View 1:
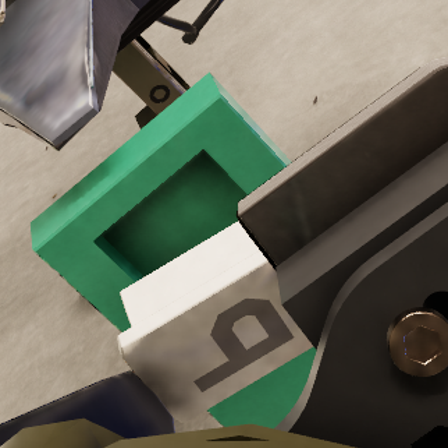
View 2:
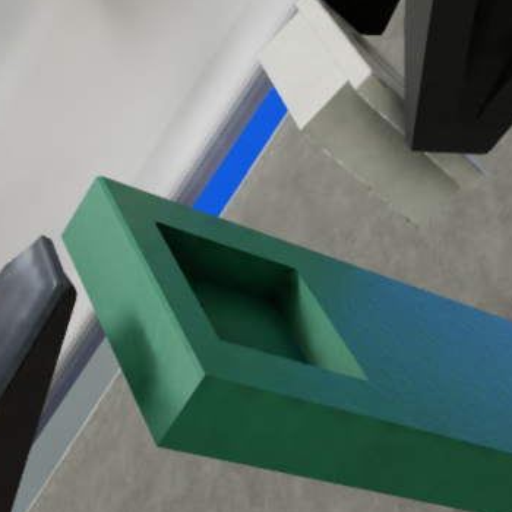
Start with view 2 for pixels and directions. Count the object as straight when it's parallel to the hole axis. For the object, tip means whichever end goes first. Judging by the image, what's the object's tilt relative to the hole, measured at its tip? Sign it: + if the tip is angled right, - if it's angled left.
-10°
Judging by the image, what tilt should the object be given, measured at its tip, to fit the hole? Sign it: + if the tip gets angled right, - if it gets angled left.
10°
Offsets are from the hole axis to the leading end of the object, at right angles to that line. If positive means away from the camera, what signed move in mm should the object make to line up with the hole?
+0.9 mm
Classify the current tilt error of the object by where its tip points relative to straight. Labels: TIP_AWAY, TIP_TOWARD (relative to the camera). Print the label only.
TIP_TOWARD
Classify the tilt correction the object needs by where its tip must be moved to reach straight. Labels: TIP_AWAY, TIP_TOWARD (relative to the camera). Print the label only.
TIP_AWAY
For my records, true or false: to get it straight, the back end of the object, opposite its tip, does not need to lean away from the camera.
True
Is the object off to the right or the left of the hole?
It's off to the left.
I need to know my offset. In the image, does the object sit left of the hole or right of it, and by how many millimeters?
Left of it, 3.5 mm
